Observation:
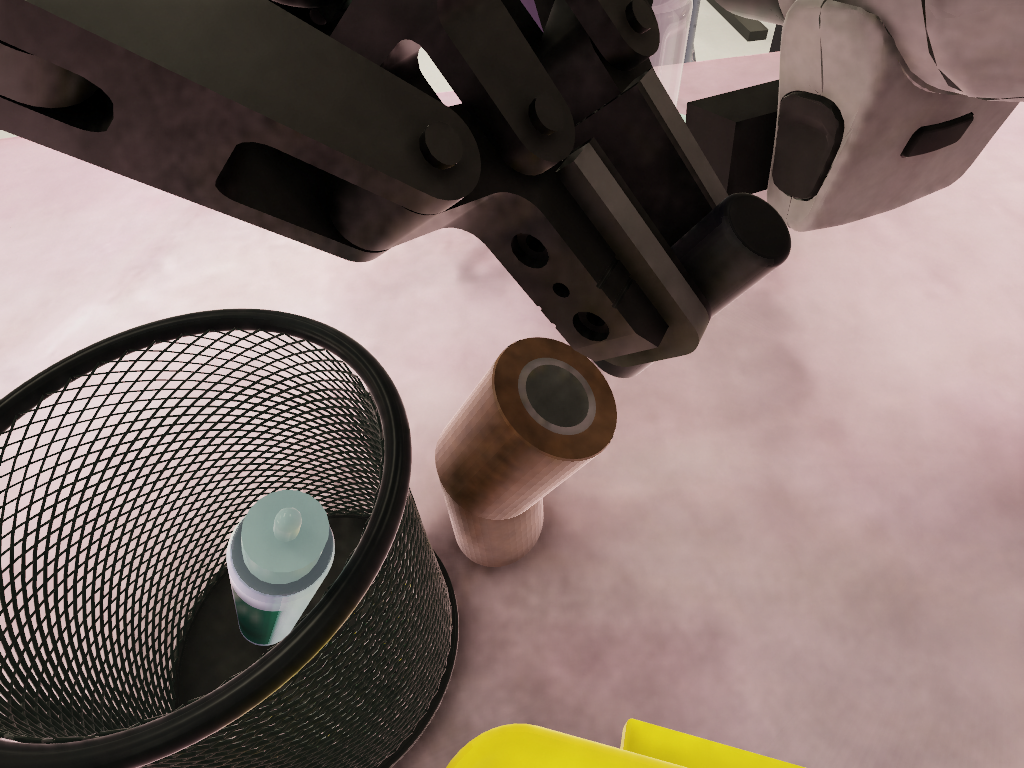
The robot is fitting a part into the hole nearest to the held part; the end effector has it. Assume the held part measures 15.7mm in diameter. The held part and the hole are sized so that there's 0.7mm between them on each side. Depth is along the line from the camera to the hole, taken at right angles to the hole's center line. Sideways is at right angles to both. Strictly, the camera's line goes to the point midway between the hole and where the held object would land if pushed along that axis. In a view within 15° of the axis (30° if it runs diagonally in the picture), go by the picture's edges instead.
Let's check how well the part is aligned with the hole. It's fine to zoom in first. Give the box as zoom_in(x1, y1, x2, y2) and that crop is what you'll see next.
zoom_in(400, 150, 780, 530)
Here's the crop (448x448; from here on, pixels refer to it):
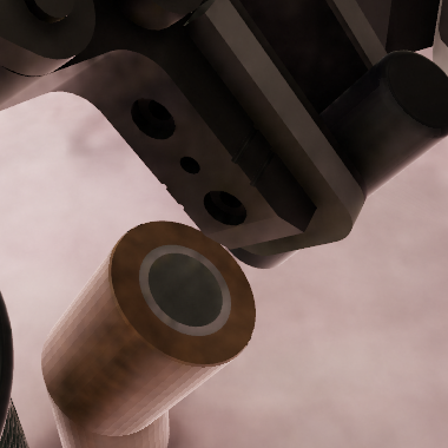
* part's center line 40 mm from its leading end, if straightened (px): (410, 75)
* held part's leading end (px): (255, 229)
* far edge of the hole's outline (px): (207, 267)
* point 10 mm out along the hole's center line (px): (210, 264)
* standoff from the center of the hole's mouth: 21.4 mm
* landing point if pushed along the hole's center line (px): (198, 286)
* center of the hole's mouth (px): (186, 288)

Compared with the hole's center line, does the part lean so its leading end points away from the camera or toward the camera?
away

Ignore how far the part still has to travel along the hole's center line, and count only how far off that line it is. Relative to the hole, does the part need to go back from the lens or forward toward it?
Forward toward the lens, 2.9 mm.
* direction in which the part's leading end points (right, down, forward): [-0.36, 0.37, 0.86]
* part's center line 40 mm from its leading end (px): (405, 104)
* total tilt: 10°
